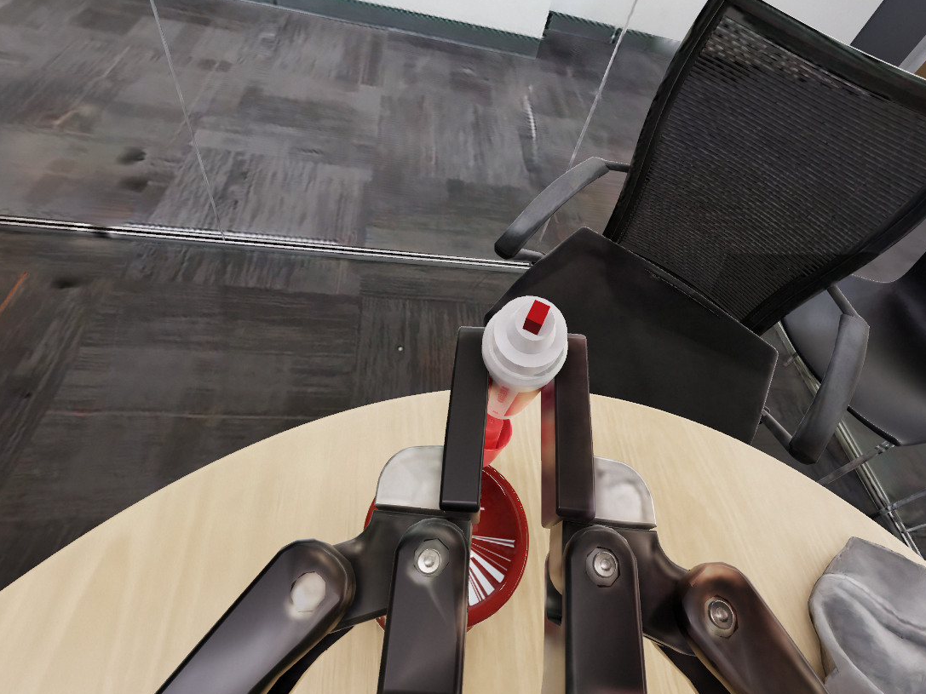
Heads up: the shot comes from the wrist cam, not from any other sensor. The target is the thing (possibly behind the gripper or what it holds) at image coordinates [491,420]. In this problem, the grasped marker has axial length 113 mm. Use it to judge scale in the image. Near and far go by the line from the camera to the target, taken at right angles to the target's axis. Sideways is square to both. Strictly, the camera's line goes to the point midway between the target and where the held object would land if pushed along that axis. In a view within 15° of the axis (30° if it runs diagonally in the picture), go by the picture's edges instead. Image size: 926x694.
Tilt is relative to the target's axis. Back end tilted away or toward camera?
toward

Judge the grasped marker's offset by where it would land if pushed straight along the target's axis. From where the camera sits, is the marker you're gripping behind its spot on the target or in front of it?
Behind

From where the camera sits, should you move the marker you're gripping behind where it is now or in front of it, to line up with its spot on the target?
In front
